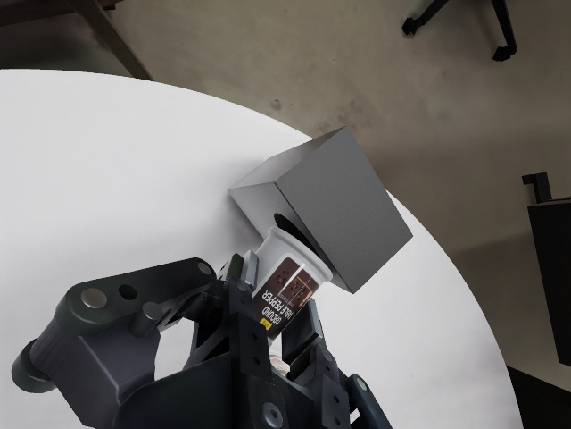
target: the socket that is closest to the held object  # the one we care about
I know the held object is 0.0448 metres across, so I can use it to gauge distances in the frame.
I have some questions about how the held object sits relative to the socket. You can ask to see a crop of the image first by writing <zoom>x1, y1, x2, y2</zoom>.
<zoom>170, 160, 360, 350</zoom>
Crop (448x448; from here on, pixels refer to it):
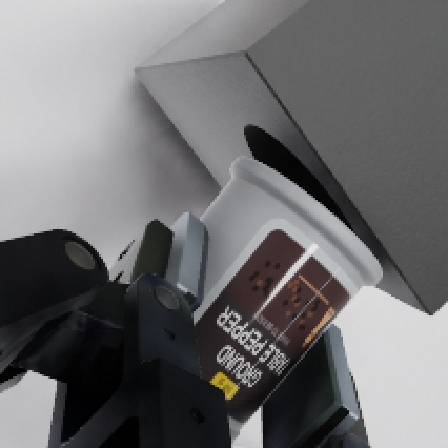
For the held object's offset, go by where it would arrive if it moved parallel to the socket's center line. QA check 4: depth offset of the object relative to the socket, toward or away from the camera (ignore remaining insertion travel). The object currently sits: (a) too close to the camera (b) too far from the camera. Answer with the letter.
a
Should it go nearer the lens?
No
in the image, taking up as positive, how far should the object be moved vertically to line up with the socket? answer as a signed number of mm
+5.8 mm
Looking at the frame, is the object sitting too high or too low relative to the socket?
Too low
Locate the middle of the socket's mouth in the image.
(300, 192)
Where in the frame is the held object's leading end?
(310, 214)
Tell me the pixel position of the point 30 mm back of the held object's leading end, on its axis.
(228, 313)
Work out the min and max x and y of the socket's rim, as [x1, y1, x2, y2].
[244, 124, 360, 259]
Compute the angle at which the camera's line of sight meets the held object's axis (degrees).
81 deg
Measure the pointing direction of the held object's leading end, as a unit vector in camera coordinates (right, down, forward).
[0.64, -0.74, 0.21]
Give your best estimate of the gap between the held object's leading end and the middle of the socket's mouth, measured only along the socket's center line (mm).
4.8 mm
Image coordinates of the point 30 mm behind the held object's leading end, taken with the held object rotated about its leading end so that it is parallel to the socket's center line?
(214, 298)
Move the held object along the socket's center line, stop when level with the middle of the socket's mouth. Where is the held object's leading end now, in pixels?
(324, 202)
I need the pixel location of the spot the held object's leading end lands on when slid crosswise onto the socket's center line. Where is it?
(286, 204)
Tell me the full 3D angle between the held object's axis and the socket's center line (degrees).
10 deg
